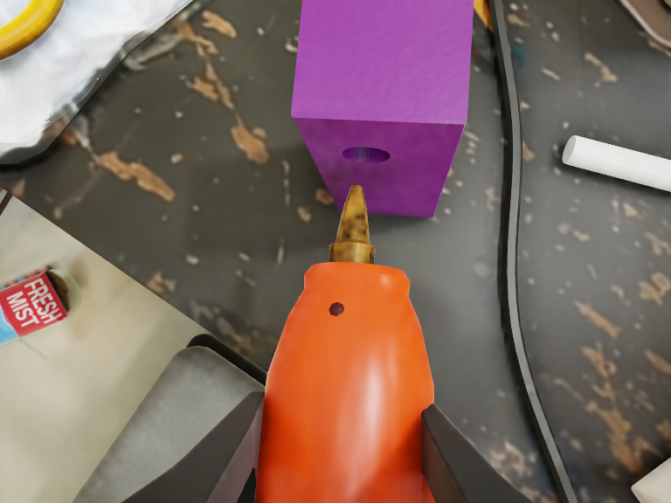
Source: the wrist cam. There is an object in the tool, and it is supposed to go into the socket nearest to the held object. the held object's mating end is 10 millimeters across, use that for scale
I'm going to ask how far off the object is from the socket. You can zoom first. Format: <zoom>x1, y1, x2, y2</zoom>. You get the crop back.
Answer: <zoom>240, 100, 490, 350</zoom>
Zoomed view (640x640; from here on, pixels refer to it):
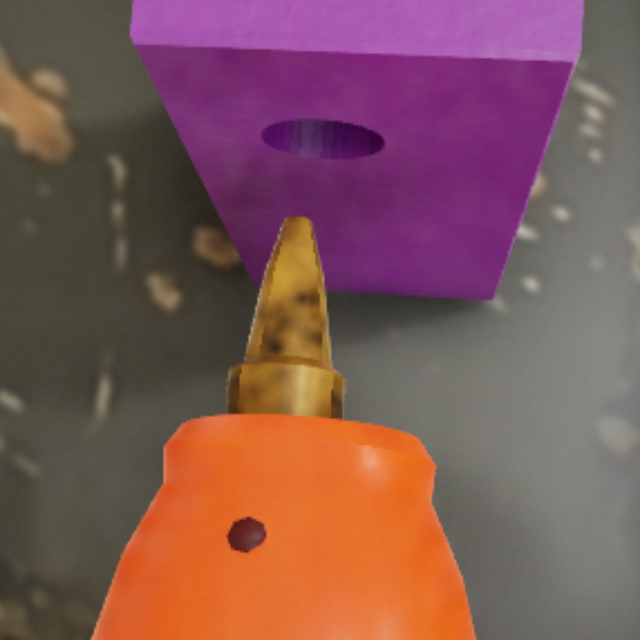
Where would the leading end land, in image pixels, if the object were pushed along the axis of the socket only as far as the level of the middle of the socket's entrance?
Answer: (305, 125)
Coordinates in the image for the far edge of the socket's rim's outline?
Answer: (320, 158)
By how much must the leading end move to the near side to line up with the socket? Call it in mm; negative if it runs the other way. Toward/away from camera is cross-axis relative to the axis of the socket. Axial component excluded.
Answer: -4
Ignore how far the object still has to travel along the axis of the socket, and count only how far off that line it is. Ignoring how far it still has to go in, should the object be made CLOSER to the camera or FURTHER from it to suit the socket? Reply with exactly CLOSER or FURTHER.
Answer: FURTHER
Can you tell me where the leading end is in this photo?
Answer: (298, 221)
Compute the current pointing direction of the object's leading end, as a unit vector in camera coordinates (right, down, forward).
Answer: [0.08, -0.98, 0.21]
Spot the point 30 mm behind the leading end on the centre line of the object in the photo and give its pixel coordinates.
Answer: (273, 565)
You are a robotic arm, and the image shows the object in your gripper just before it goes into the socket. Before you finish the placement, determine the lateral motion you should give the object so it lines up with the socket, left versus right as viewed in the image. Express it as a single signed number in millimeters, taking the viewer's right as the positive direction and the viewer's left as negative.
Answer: +2 mm
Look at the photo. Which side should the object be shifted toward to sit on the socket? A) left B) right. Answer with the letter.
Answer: B
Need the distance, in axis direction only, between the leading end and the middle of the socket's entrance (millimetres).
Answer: 9 mm
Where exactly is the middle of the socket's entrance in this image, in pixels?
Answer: (322, 140)
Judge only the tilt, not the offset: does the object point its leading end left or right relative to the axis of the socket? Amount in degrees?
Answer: Left, 0.7°
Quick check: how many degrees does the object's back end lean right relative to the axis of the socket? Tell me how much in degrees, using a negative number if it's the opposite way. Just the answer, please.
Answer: 0.7
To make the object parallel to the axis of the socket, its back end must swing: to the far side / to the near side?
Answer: Far side
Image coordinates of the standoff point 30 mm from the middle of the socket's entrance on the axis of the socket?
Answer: (295, 469)
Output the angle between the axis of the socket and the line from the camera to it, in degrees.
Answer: 72.2°
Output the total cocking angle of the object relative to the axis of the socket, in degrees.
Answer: 4.8°
